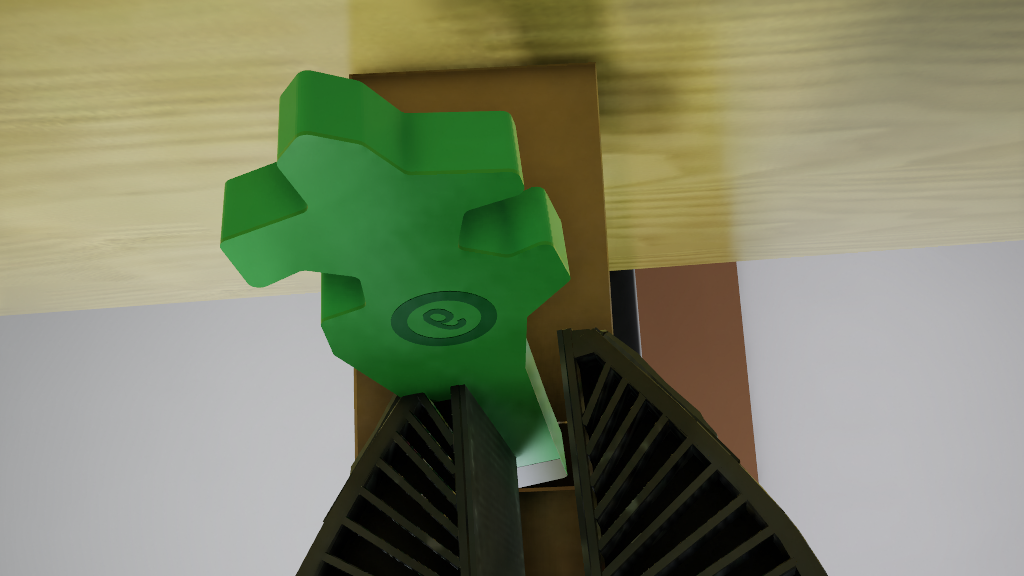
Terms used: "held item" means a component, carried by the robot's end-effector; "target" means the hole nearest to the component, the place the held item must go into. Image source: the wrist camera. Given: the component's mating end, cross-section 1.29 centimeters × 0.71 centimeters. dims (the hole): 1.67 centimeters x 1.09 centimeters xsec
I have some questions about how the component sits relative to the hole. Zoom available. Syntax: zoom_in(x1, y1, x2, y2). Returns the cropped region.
zoom_in(340, 276, 640, 576)
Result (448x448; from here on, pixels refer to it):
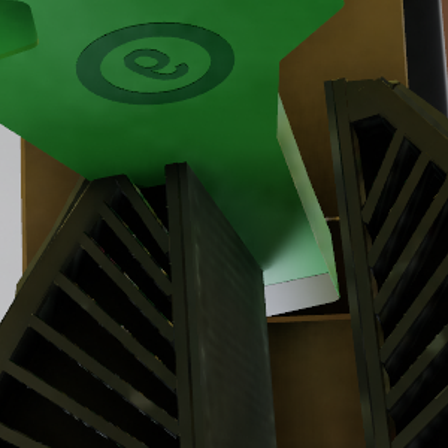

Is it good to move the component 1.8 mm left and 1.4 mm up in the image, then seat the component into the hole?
No. That move goes the wrong way. Swing the component's back end 10° right and 21° down in the image, pivoting on its leading end. Turn it 6° clockwise, as seen from its back end. Shift the component 1.8 mm right and 1.4 mm up in the image. Then slide it straight in.

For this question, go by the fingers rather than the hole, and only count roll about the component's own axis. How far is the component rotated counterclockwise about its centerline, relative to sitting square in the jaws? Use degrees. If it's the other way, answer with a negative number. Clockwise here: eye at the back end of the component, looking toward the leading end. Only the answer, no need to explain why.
2

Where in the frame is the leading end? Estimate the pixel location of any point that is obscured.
(275, 284)

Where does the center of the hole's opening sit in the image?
(292, 270)

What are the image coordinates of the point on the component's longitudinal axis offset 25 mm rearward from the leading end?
(223, 187)

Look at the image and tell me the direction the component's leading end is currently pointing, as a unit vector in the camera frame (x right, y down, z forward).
[0.20, 0.51, 0.84]

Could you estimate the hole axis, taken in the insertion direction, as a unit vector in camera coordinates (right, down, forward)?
[0.02, 0.17, 0.99]

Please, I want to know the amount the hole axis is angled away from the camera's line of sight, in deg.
1

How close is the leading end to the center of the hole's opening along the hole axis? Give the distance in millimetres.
Hard to tell when looking along the axis: roughly 1 to 17 mm. A look from the side would help.

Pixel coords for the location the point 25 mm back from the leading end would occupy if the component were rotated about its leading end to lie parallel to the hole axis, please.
(273, 291)

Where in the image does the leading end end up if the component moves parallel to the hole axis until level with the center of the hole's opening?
(275, 283)

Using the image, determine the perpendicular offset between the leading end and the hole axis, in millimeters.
2.3
